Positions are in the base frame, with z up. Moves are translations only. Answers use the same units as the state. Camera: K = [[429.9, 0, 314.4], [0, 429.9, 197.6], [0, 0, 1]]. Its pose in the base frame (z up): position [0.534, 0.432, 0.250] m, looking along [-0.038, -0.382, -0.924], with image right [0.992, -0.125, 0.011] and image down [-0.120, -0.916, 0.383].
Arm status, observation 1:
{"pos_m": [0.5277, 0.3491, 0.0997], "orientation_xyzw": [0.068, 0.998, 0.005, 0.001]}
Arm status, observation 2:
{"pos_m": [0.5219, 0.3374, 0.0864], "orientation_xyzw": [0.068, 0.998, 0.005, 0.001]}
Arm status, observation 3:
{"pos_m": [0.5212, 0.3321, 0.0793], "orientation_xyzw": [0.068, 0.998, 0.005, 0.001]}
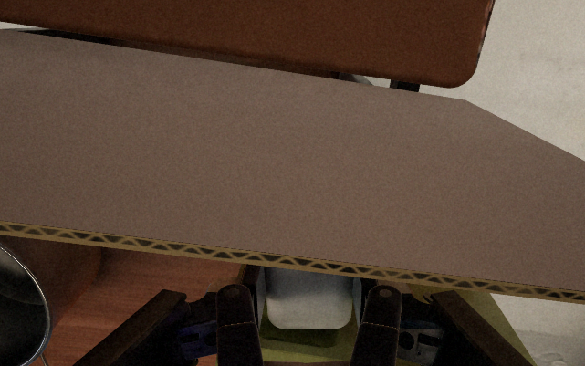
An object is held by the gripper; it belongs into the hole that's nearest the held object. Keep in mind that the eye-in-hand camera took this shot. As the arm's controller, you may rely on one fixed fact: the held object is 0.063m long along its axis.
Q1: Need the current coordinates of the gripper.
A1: [0.5212, 0.3321, 0.0793]
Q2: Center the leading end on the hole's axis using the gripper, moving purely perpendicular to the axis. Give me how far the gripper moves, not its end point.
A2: [-0.0044, 0.0014, 0.0019]
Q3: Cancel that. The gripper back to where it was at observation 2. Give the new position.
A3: [0.5219, 0.3374, 0.0864]
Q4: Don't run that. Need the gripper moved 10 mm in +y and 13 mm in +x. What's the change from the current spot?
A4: [0.0130, 0.0100, 0.0000]
